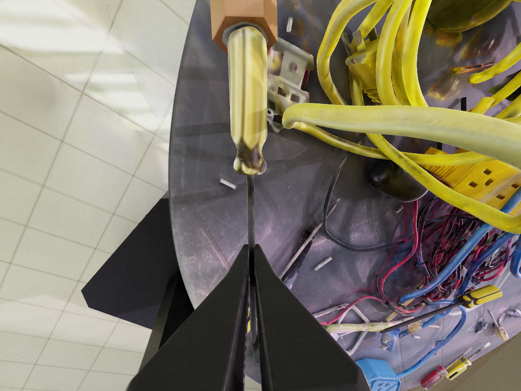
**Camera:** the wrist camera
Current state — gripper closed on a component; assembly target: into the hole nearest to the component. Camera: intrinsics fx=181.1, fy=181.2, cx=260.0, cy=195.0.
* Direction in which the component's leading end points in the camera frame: [-0.01, -0.98, -0.18]
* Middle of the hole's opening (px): (245, 41)
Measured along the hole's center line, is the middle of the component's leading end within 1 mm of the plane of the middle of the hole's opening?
Yes
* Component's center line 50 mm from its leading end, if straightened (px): (250, 143)
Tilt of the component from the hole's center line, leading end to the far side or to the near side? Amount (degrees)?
Near side, 4 degrees
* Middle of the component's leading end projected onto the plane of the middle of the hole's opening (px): (247, 33)
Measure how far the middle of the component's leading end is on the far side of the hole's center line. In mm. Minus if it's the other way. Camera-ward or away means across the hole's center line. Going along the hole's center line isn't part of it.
-5
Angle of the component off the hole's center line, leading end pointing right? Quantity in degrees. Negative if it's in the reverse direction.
1
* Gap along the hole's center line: 0 mm
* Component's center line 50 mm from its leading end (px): (249, 145)
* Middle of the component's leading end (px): (247, 33)
